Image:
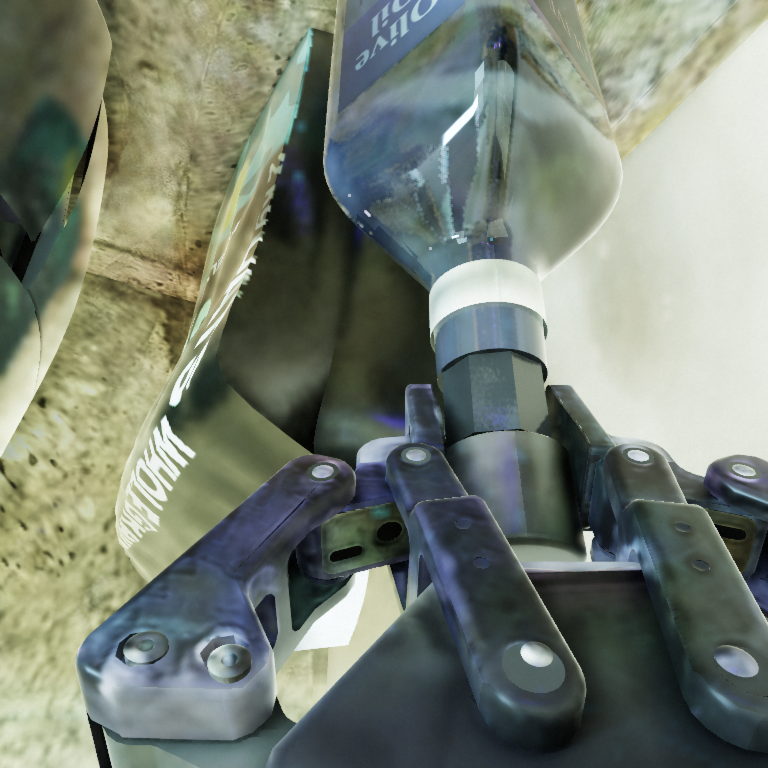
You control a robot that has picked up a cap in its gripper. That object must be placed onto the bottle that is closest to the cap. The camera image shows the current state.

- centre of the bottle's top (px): [499, 453]
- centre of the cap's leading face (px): [501, 464]
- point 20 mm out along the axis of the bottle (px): [507, 533]
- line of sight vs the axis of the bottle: 65.7°
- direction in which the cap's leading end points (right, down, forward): [0.01, -0.81, 0.58]
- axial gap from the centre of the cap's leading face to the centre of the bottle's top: 2.9 mm
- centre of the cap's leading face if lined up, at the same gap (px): [500, 463]
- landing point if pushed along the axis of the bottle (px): [500, 453]
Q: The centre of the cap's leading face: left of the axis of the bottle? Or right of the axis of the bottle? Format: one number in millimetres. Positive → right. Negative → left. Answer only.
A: 0.2
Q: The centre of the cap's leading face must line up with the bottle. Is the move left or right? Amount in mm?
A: left, 0.2 mm
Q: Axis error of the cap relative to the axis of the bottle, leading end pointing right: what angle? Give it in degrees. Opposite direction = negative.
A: -0.7
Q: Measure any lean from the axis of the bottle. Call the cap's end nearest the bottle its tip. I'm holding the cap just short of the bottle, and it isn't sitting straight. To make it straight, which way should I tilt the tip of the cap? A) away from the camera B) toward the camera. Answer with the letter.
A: B
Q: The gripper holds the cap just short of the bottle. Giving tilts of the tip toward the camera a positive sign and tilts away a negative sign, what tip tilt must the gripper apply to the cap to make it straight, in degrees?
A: +4.5°
